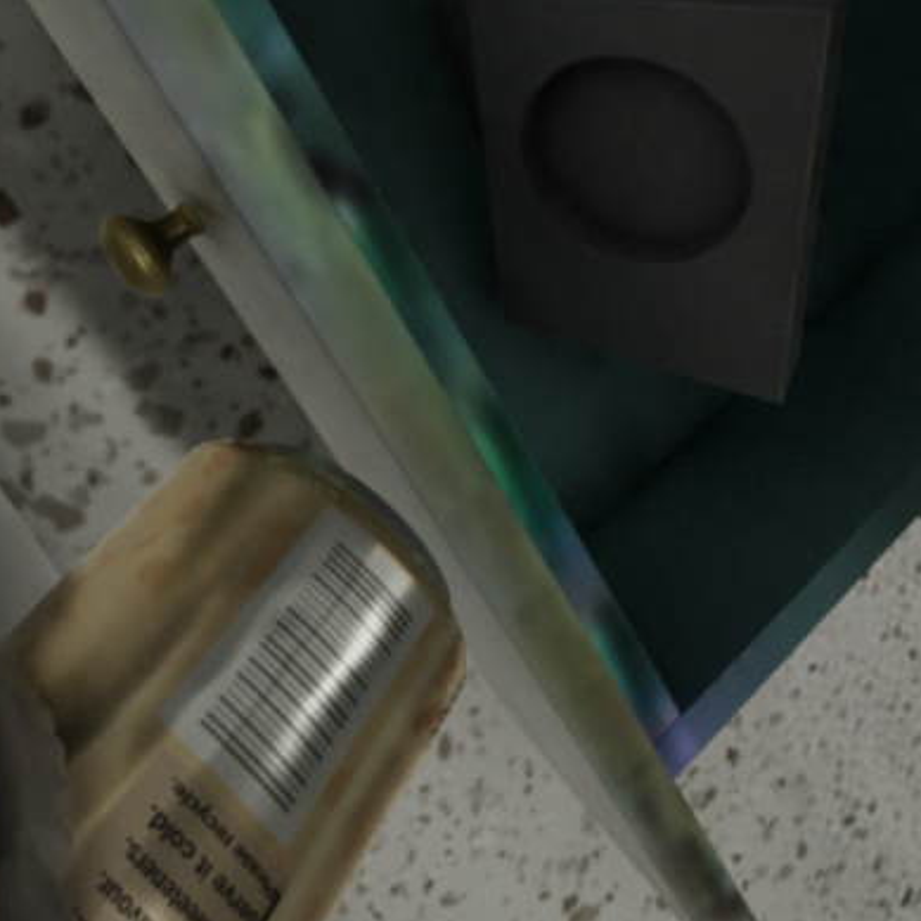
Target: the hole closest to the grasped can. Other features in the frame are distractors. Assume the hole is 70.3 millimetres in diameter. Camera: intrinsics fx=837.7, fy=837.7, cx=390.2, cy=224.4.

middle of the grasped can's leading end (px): [344, 535]
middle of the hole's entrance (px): [627, 166]
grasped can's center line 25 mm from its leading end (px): [260, 645]
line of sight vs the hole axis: 37.6 degrees
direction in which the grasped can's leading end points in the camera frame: [0.56, -0.54, 0.63]
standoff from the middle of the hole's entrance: 139.8 mm
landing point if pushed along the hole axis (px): [617, 173]
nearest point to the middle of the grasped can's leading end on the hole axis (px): [353, 531]

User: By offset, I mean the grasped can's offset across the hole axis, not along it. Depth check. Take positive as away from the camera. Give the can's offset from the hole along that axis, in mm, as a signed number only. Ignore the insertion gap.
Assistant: +4.2
